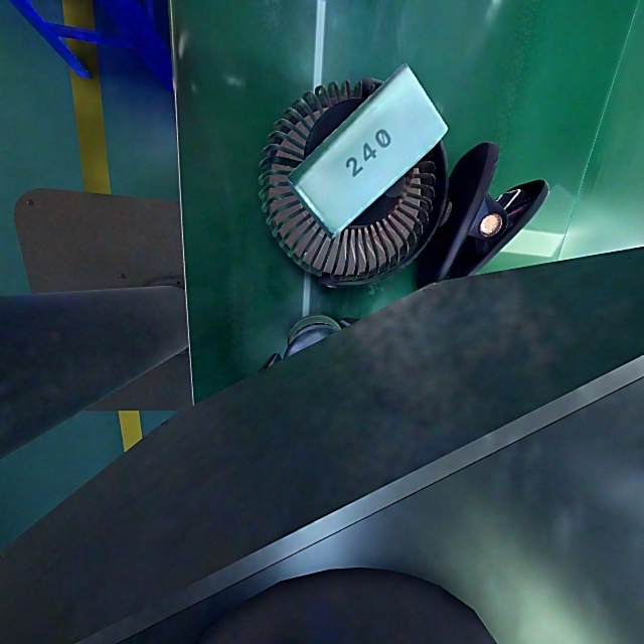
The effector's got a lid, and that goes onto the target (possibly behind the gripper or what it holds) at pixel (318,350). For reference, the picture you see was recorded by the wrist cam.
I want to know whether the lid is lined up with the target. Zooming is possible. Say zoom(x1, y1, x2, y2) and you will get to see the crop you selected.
zoom(260, 290, 390, 420)
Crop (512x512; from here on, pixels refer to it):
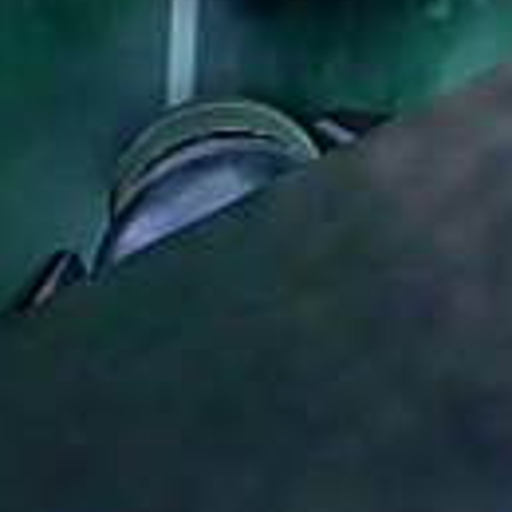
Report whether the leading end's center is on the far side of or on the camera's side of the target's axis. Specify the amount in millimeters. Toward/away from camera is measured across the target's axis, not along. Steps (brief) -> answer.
Leading end at [238, 273], target at [228, 240]
Gap along the axis ≈ 18.0 mm
Pushed straight on, it lands at [232, 244]
Its miss has a component of 4.9 px away from the camera
Scale that way ≈ 3.8 px/mm
Offset = 4.9 / 3.8 = 1.3 mm
Final answer: 1.3 mm to the far side
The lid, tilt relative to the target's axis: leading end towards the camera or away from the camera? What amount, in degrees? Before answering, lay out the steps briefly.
If it were straight, the lid would be seen about 24° from end-on
It's seen about 18° from end-on
Its rear end leans 24 - 18 = 6° towards the camera, so its leading end points away from the camera
Final answer: 6° away
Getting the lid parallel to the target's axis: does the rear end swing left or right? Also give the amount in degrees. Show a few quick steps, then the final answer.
Leading end at [238, 273]
10 mm back along its center line: [240, 288]
If it were straight, that would be at [242, 291]
The difference has a component of 0.9 px left
At about 4.67 px/mm, that's 0.9 / 4.67 = 0.2 mm
Its rear end leans asin(0.2 / 10) = 1° that way, so its leading end points right
Final answer: 1° right
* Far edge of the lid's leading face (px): [265, 400]
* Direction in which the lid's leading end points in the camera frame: [-0.06, -0.13, 0.99]
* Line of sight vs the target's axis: 21°
